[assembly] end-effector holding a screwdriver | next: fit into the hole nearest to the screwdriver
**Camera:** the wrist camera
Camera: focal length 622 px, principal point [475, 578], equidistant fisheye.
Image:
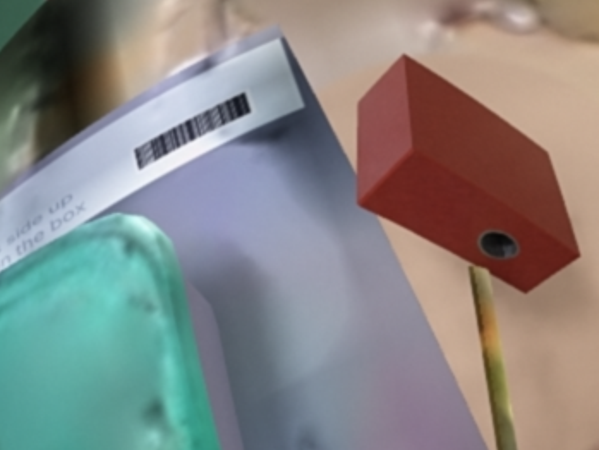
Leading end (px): [478, 268]
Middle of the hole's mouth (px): [498, 245]
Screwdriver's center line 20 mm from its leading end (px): [489, 344]
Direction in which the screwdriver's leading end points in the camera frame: [-0.13, -0.99, -0.01]
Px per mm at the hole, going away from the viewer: 2.9
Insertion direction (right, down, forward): [-0.11, -0.96, 0.26]
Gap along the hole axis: 2 mm
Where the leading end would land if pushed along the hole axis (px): [477, 261]
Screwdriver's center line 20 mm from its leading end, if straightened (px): [488, 332]
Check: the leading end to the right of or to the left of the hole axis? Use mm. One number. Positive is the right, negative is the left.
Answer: -6
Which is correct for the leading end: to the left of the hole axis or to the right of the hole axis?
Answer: Left
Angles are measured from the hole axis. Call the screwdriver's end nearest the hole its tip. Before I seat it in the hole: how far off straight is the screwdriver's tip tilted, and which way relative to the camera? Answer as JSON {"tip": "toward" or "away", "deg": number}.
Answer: {"tip": "toward", "deg": 15}
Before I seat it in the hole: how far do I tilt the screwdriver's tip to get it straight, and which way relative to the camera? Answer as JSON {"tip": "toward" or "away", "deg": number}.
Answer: {"tip": "away", "deg": 15}
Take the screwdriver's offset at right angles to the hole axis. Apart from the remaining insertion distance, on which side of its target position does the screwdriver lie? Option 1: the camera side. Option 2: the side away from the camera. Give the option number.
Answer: 2
